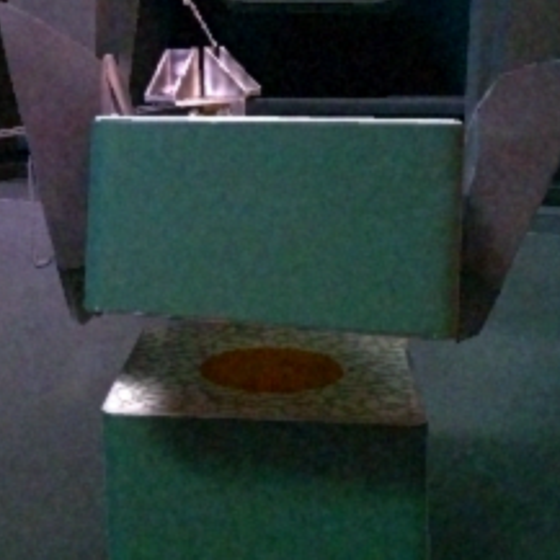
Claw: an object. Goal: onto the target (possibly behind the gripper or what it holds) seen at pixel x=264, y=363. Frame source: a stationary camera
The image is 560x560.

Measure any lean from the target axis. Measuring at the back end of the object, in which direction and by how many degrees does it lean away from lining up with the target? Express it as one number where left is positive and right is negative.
-5°
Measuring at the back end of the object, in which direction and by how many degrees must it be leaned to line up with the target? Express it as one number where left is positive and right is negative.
+5°
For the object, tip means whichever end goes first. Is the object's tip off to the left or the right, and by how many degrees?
The left, 5°
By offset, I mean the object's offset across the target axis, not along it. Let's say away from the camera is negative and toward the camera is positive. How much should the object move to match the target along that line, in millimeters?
-12.5 mm
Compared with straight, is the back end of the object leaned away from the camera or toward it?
Away from the camera
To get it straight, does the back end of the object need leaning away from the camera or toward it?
Toward the camera
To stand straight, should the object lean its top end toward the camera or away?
toward
